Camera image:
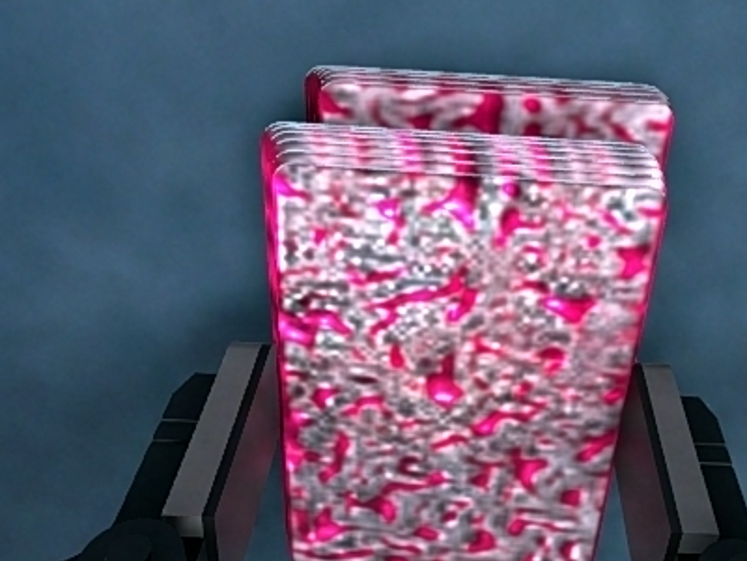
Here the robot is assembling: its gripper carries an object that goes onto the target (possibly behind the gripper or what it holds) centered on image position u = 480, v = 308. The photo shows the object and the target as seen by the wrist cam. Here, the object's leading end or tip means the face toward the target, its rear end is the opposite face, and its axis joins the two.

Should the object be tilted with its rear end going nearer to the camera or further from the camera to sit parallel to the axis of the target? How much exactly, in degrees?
0 degrees
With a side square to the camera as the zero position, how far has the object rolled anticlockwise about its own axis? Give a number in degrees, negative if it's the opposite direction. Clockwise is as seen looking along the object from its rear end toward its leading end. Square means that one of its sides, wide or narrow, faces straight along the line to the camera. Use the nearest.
-1
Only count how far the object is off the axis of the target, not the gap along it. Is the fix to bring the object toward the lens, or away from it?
Toward the lens, 1 mm.
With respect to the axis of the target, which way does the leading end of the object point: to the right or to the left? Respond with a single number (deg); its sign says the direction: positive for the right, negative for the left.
0
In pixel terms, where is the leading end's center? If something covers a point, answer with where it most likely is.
[450, 363]
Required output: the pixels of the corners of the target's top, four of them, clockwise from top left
[314, 75], [678, 100], [604, 480], [325, 472]
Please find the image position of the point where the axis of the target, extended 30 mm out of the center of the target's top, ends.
[481, 424]
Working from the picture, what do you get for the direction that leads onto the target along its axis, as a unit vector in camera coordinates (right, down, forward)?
[-0.05, -0.49, 0.87]
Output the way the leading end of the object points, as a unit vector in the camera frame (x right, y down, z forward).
[-0.04, -0.48, 0.87]
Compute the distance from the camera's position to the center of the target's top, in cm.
16.2 cm
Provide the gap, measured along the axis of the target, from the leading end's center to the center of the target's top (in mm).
14
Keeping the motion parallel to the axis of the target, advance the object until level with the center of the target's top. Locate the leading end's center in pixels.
[452, 312]
